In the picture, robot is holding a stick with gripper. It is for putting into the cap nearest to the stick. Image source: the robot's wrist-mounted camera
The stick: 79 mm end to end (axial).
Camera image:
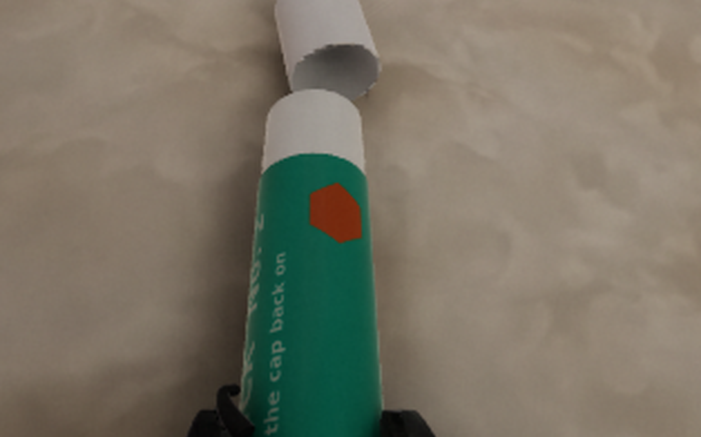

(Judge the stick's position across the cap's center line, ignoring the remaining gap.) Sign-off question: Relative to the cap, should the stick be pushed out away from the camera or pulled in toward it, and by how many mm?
Out away from the camera, 3.6 mm
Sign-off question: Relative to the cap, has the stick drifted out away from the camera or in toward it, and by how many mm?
In toward the camera, 3.6 mm
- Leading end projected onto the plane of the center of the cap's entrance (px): (302, 72)
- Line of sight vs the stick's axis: 46°
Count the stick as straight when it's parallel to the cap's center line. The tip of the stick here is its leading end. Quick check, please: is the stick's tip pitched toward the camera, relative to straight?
No
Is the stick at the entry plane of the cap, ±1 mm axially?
No
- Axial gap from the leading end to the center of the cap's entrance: 12.8 mm
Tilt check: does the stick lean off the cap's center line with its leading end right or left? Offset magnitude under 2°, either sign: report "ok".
Right
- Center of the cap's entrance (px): (335, 76)
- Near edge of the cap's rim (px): (328, 46)
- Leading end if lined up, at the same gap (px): (349, 124)
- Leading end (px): (314, 121)
